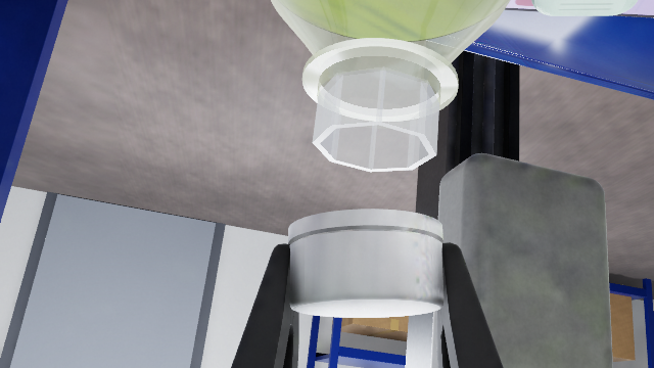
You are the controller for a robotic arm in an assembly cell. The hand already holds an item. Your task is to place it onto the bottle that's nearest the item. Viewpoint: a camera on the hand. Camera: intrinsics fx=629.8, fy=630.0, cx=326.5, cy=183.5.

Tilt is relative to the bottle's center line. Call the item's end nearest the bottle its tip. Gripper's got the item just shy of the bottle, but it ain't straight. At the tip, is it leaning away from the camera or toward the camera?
Toward

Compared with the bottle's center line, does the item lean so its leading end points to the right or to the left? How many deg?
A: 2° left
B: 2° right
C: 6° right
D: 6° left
D

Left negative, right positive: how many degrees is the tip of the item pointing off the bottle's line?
-6°

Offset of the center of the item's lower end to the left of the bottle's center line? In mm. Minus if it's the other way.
0.2

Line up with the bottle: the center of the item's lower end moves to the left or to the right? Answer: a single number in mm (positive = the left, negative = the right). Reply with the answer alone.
-0.2

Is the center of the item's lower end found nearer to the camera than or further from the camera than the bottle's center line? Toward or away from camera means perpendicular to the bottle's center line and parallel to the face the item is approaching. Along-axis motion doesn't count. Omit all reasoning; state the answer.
Further

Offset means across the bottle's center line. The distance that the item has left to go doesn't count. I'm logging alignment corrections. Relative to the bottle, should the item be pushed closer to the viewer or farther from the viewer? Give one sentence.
It should be pushed closer to the viewer.

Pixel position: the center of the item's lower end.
x=364, y=230

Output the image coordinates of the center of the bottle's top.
x=373, y=148

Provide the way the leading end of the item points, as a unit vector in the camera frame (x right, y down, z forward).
[0.00, -0.95, 0.31]

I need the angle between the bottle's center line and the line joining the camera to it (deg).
66°

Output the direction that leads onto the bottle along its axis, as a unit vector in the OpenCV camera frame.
[0.11, -0.93, 0.35]

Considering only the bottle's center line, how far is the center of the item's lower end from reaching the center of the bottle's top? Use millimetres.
14.7 mm

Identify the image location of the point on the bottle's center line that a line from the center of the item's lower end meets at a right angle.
x=367, y=218

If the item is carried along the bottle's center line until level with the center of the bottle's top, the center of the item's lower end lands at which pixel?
x=371, y=163

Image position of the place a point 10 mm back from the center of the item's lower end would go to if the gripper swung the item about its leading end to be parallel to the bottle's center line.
x=360, y=278
